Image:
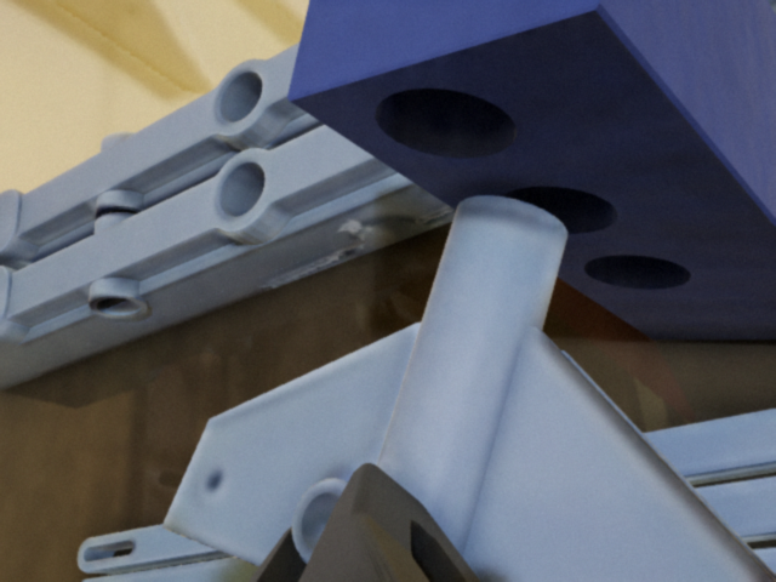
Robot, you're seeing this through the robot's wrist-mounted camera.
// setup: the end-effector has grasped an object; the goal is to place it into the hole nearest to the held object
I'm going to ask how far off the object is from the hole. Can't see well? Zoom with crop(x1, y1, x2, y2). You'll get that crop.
crop(280, 40, 760, 520)
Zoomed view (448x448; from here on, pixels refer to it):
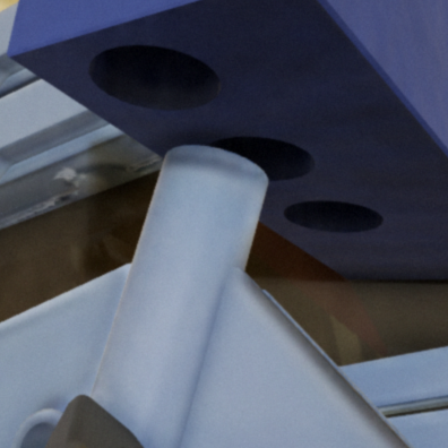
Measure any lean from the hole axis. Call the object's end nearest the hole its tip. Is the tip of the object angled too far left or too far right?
Too far right
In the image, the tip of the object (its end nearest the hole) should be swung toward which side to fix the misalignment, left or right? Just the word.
left
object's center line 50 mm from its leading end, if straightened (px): [183, 400]
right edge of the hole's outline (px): [315, 166]
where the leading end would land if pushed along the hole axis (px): [218, 154]
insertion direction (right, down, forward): [0.17, -0.95, 0.26]
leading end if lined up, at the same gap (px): [255, 173]
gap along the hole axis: 3.3 mm
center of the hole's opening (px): [257, 160]
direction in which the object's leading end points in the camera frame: [0.30, -0.92, 0.25]
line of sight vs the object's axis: 68 degrees
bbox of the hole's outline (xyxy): [202, 136, 315, 180]
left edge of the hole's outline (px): [201, 153]
